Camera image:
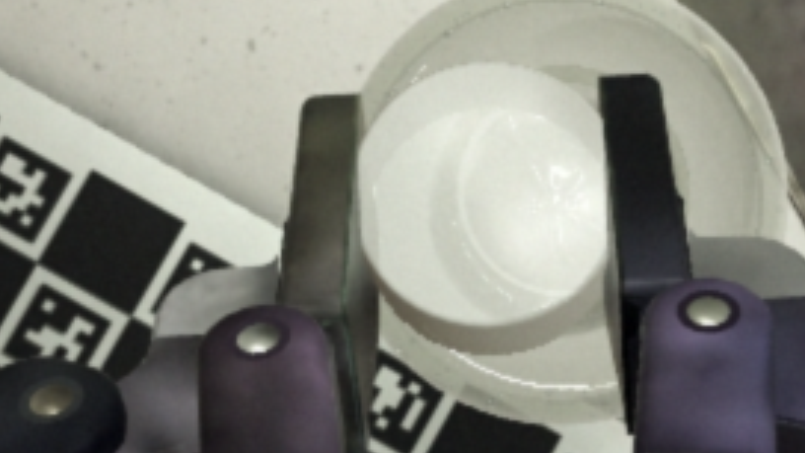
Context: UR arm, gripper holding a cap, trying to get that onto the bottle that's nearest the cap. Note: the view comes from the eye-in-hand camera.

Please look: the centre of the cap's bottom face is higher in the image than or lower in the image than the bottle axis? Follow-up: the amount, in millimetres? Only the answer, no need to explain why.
5 mm lower
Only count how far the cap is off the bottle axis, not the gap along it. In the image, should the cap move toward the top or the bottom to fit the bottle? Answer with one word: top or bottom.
top
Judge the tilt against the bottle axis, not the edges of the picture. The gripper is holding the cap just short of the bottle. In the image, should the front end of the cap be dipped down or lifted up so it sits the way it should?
up
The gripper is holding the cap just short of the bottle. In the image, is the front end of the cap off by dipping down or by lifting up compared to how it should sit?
down
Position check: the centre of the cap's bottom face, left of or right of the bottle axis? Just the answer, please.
left
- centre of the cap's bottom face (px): (492, 229)
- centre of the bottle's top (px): (562, 191)
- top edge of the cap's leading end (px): (493, 107)
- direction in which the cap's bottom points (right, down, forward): [0.02, 0.26, 0.97]
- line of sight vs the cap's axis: 14°
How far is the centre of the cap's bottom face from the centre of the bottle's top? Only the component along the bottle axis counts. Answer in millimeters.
Hard to tell from nearly end-on: probably 13 to 37 mm. A look from the side would settle it.
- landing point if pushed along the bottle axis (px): (497, 228)
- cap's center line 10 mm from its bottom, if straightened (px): (489, 229)
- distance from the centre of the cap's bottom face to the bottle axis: 10 mm
